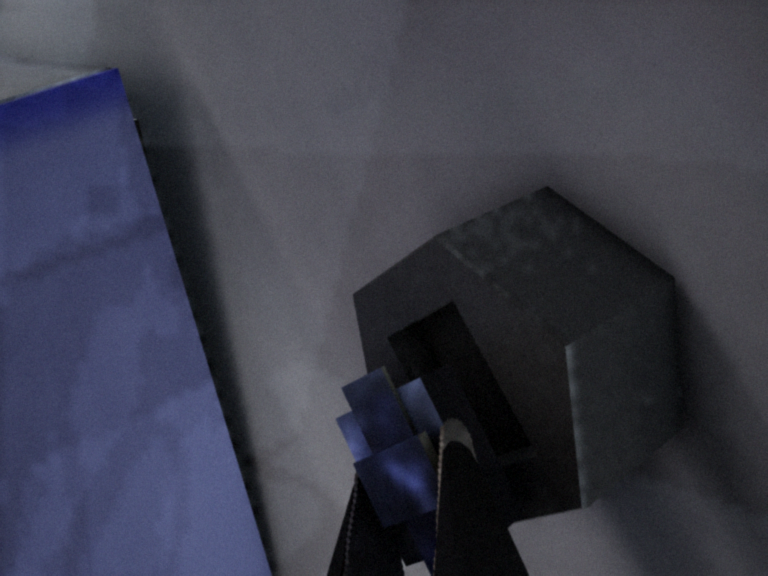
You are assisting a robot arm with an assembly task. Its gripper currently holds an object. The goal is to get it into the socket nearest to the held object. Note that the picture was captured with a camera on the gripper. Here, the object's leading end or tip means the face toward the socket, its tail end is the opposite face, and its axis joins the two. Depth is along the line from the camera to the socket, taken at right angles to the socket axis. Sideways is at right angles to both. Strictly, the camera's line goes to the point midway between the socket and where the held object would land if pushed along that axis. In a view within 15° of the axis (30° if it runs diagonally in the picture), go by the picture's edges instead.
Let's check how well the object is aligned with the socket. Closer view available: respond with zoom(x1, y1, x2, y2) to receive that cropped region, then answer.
zoom(270, 136, 710, 576)
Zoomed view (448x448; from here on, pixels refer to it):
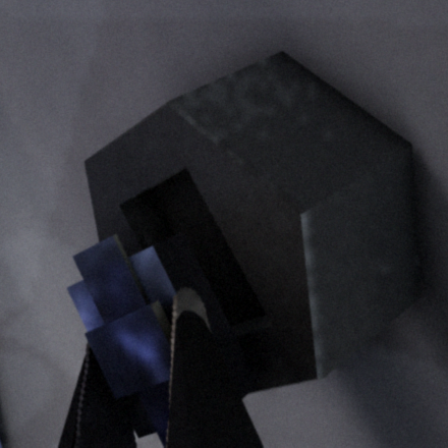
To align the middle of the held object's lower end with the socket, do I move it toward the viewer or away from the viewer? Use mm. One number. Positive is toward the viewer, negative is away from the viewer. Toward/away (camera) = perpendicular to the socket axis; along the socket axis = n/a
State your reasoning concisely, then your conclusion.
Leading end at [174, 325], socket at [190, 261]
Gap along the axis ≈ 4.2 mm
Pushed straight in, it lands at [192, 313]
Its miss has a component of 26.5 px away from the viewer
Scale that way ≈ 3.74 px/mm
Offset = 26.5 / 3.74 = 7.1 mm
So: 7.1
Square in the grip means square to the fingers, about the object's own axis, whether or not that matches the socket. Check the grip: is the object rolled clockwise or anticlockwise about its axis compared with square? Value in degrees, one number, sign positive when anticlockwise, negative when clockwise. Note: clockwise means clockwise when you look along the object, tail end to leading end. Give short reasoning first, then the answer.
Across its leading end, its midline runs from [139, 252] to [211, 400]
Square in the fingers, that would run from [138, 252] to [212, 399]
So it's rolled about 1° clockwise
So: -1
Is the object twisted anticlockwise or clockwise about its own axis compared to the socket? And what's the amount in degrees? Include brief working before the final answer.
Across its leading end, its midline runs from [139, 252] to [211, 400]
Matched to the socket, that would run from [138, 252] to [211, 399]
So it's rolled about 0°
So: 0°
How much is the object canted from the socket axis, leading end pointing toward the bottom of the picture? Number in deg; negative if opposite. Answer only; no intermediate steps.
1
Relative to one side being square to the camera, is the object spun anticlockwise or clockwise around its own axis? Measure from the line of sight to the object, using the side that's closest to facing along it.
clockwise
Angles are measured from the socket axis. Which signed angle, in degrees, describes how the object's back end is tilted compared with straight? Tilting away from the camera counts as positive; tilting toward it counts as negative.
-18°
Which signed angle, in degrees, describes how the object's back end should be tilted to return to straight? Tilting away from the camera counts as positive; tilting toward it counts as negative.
+18°
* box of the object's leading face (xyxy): [98, 230, 258, 414]
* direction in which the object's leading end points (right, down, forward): [0.56, -0.18, 0.81]
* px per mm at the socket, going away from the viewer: 3.9
